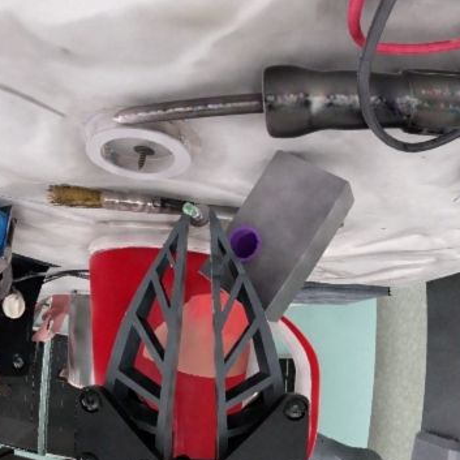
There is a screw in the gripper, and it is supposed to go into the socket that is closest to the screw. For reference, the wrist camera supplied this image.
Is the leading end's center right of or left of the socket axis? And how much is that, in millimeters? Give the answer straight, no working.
Left, 4.3 mm
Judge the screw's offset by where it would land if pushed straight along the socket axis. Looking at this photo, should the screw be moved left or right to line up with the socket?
It should be moved right.
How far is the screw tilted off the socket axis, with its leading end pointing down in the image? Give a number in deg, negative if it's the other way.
2
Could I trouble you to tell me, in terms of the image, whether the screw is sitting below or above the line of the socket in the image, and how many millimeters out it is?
Above, 3.2 mm
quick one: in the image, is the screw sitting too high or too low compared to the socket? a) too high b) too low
a
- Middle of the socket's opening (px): (243, 243)
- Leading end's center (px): (202, 217)
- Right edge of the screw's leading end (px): (212, 215)
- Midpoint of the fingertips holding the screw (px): (199, 211)
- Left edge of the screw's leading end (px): (192, 219)
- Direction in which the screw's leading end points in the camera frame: [0.54, 0.32, 0.78]
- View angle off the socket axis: 27 degrees
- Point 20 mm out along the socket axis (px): (220, 228)
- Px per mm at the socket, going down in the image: 2.5
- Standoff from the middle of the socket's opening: 24.8 mm
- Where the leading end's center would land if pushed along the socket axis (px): (233, 237)
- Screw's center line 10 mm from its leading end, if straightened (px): (187, 207)
